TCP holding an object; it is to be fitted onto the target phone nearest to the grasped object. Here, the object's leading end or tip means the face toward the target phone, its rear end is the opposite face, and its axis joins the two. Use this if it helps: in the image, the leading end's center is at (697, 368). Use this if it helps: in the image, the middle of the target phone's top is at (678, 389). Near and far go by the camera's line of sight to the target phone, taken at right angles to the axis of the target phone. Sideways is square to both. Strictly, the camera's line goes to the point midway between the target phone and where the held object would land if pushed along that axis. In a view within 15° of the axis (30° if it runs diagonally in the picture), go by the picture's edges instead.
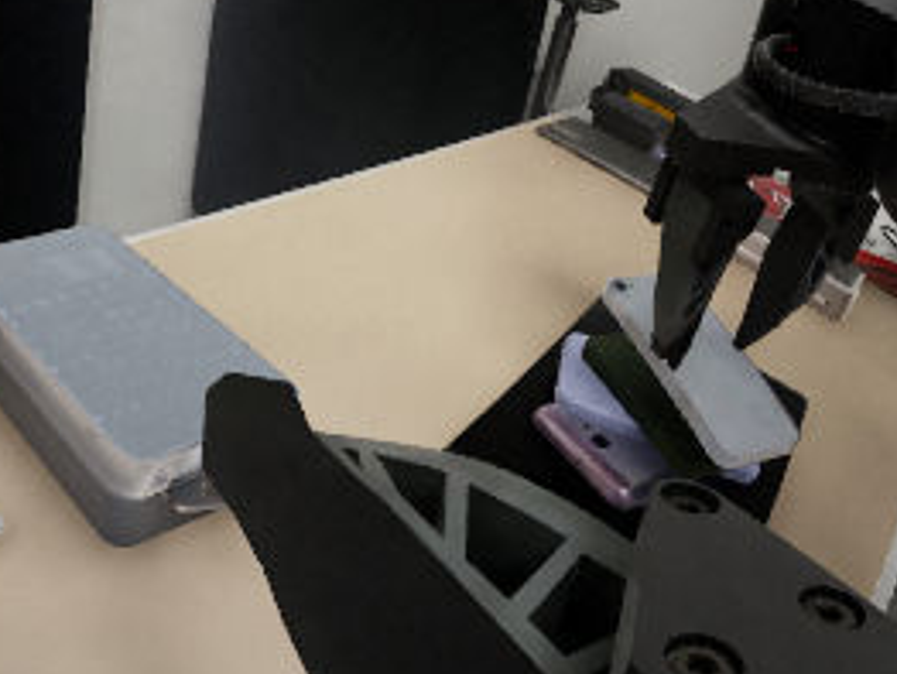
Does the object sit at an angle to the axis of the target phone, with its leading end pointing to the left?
yes
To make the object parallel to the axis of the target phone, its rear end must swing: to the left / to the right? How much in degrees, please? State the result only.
left, 5 degrees
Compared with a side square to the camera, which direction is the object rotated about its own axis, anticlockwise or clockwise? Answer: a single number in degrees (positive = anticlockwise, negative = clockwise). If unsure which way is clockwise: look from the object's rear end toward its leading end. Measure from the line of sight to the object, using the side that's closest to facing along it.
-32
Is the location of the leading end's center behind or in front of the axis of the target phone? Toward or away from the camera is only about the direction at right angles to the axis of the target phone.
in front
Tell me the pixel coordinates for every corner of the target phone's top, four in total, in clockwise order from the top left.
(581, 335), (666, 327), (774, 445), (689, 465)
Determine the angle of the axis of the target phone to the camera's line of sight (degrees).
62 degrees
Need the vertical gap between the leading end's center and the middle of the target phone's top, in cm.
2.30 cm
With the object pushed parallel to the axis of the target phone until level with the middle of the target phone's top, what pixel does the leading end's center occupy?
(677, 409)
